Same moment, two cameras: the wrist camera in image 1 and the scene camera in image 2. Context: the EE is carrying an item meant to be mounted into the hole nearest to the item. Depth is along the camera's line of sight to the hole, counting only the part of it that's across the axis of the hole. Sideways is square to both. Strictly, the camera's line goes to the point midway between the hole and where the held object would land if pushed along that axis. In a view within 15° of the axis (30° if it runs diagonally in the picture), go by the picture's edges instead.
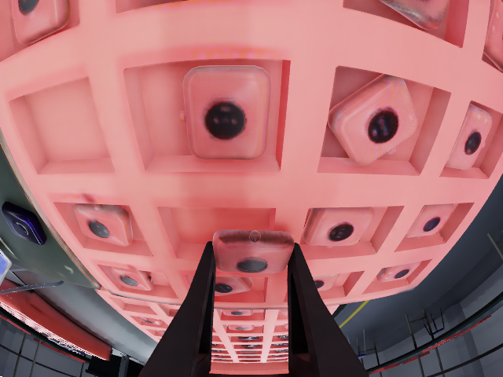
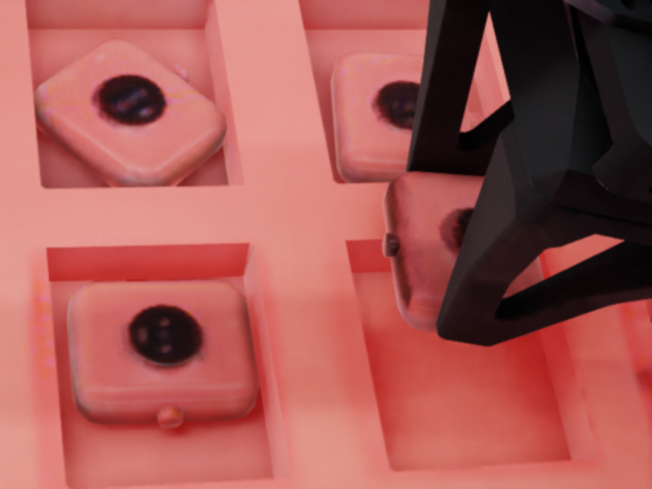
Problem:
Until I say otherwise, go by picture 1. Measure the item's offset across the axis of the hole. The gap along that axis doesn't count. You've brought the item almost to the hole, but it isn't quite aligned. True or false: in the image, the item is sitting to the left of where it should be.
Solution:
False
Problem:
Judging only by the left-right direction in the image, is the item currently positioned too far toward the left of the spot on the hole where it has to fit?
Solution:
No
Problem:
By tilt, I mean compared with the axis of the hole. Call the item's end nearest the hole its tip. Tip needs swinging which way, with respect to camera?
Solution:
Away from the camera.
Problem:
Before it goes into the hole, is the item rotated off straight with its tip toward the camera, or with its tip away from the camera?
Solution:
It's rotated with its tip toward the camera.
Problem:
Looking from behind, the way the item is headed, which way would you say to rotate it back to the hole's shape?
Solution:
Counterclockwise.
